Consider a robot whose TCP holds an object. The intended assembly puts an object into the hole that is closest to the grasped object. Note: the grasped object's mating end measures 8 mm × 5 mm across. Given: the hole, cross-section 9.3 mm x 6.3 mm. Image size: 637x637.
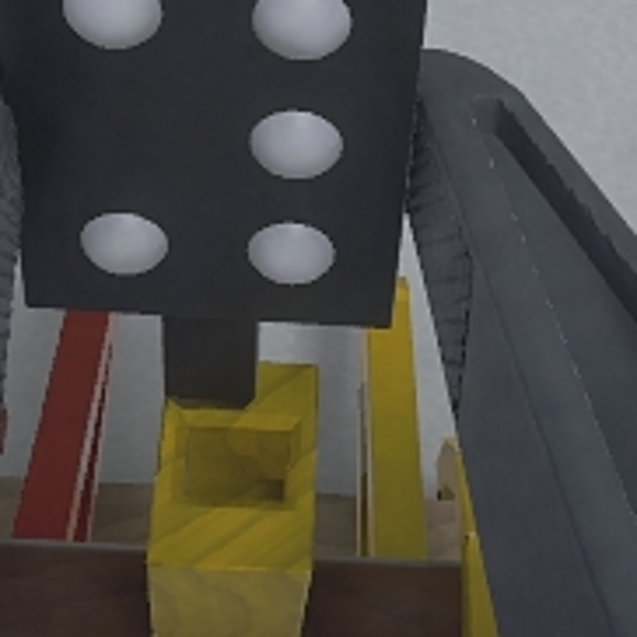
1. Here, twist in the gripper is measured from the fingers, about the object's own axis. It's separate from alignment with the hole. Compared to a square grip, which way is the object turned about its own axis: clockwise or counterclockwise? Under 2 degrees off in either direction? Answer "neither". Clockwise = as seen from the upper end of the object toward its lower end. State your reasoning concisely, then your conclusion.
Across its lower end, its midline runs from (173, 392) to (251, 397)
Square in the fingers, that would run from (172, 397) to (251, 391)
So it's rolled about 9° clockwise
Answer: clockwise

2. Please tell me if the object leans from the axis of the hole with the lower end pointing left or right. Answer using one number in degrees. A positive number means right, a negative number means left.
1

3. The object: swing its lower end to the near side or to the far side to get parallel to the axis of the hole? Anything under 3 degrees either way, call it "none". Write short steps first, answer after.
If it were straight, the object would be seen about 21° from end-on
It's seen about 34° from end-on
Its upper end leans 34 - 21 = 13° to the far side, so its lower end points to the near side
Answer: far side

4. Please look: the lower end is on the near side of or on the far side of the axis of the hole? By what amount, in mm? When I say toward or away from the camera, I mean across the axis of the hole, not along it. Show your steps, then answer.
Lower end at (212, 394), hole at (237, 459)
Gap along the axis ≈ 2.4 mm
Pushed straight in, it lands at (212, 404)
Its miss has a component of 54.3 px to the far side
Scale that way ≈ 11.39 px/mm
Offset = 54.3 / 11.39 = 4.8 mm
Answer: far side, 4.8 mm

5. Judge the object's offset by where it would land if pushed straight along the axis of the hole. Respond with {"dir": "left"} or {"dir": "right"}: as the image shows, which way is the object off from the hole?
{"dir": "left"}

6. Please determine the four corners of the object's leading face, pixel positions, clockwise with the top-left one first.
(175, 372), (253, 377), (249, 417), (170, 412)

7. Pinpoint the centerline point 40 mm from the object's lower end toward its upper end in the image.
(212, 66)

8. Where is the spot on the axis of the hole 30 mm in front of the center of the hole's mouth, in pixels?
(244, 316)

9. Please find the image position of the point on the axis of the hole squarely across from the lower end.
(237, 449)

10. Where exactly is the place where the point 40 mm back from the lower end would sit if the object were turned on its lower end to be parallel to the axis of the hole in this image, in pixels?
(215, 173)
